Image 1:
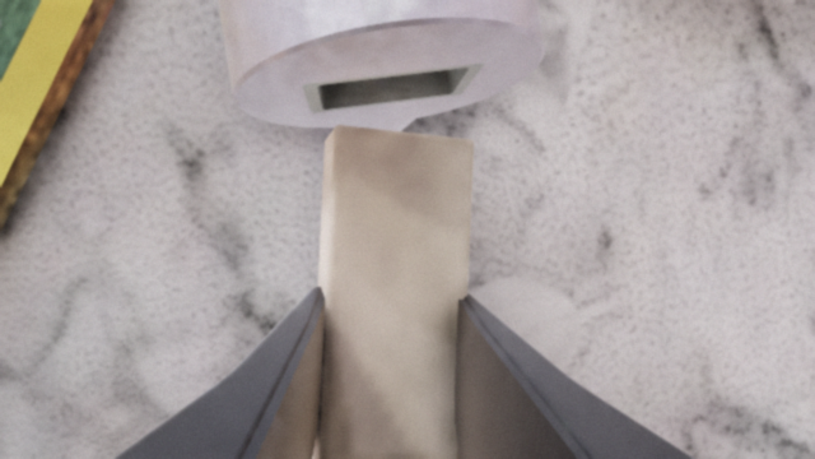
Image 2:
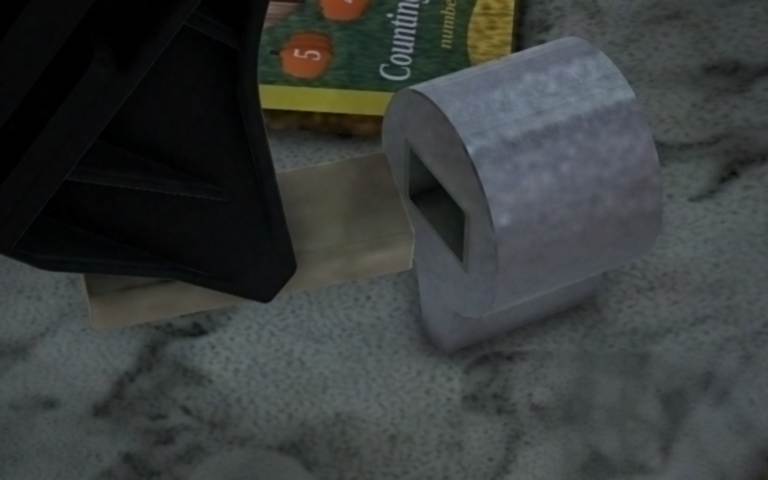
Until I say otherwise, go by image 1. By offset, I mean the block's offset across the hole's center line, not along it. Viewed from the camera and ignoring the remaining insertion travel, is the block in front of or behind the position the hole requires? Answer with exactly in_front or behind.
in_front
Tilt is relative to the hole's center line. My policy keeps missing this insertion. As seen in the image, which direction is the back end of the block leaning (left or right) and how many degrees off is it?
Left, 11 degrees
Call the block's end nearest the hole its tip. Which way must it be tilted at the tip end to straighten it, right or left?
left
